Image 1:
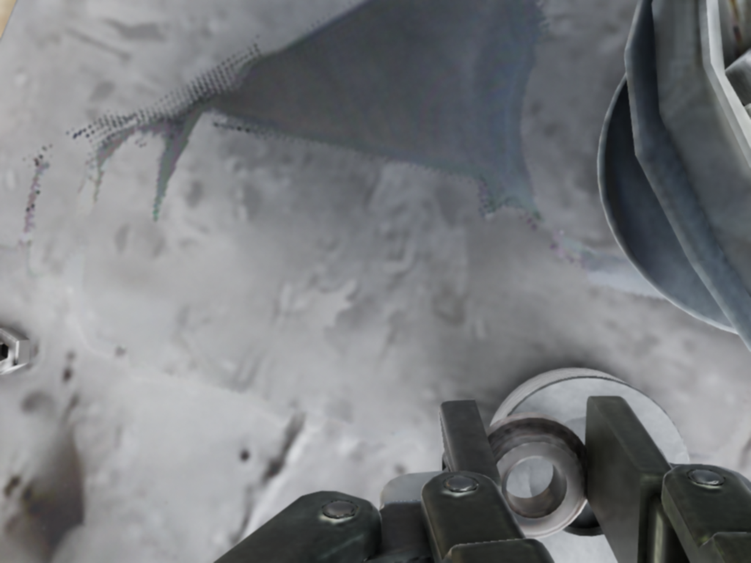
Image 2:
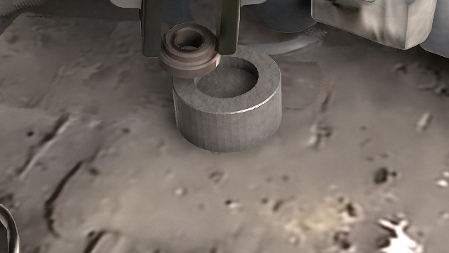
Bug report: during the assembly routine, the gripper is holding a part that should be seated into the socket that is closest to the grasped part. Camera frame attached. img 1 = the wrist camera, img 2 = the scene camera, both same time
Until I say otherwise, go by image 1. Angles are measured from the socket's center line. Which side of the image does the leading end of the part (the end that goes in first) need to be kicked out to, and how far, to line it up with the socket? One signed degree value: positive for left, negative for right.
-5°
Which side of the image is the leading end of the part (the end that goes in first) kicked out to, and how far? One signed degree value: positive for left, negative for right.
5°
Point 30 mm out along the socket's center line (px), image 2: (222, 15)
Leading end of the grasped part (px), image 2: (188, 57)
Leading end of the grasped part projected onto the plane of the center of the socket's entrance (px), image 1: (522, 461)
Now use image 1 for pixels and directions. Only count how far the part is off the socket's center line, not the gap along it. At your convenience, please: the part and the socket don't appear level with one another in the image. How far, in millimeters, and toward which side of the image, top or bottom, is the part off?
Toward the top, 2.9 mm
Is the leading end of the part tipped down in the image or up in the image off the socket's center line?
Up
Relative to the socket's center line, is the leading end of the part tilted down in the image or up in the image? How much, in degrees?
Up, 6°
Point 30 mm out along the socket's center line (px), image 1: (615, 512)
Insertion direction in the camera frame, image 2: [0.05, 0.74, 0.67]
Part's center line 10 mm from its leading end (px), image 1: (535, 486)
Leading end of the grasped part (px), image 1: (525, 470)
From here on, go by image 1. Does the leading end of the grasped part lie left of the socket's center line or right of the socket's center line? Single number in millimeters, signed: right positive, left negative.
-14.3
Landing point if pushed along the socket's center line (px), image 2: (190, 75)
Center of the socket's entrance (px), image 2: (226, 76)
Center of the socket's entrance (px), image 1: (588, 476)
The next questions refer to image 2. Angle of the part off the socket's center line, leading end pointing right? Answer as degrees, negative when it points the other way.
-5
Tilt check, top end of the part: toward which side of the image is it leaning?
Right
